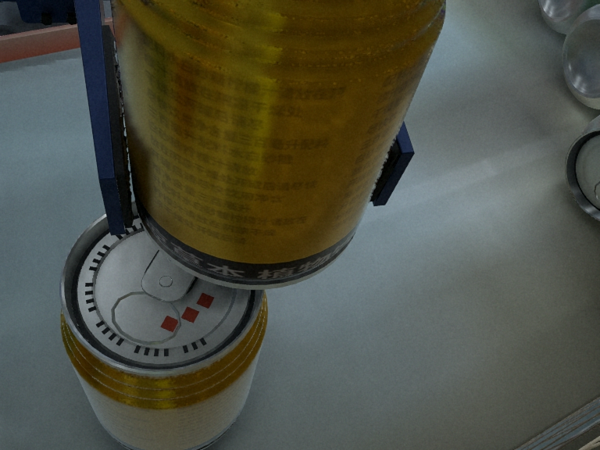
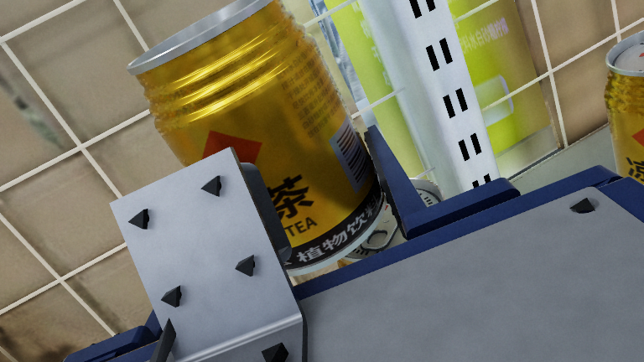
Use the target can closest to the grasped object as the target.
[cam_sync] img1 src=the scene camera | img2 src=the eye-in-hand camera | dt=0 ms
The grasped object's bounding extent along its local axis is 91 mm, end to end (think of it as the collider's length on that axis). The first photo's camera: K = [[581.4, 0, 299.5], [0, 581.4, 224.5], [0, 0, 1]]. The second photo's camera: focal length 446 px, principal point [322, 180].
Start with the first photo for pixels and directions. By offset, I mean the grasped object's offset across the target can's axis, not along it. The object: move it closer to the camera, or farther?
Closer
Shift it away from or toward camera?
Toward
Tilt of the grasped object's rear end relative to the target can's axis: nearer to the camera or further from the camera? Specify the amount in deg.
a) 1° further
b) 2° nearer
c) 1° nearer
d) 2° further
d
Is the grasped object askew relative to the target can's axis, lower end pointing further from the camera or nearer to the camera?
Nearer
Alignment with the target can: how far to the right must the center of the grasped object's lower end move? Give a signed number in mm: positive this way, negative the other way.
-23.3
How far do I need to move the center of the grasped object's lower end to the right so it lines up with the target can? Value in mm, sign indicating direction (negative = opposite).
-23.3
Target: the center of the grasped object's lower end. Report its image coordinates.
[250, 191]
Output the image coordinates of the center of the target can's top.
[165, 276]
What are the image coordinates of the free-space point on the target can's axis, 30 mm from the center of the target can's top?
[161, 219]
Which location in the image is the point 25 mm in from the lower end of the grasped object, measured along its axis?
[259, 130]
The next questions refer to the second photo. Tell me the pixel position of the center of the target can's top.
[383, 214]
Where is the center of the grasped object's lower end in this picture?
[316, 220]
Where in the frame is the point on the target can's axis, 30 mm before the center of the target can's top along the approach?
[359, 162]
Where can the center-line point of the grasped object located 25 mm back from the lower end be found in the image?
[290, 175]
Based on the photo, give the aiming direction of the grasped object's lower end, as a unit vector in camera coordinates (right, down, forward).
[0.43, 0.78, 0.46]
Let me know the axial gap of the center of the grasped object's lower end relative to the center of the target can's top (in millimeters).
19.3
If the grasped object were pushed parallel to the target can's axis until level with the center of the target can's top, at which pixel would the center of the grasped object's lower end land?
[334, 252]
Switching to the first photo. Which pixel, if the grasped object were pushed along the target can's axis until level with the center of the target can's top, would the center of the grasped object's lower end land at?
[245, 227]
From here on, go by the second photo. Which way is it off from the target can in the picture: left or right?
Left
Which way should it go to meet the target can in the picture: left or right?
Right
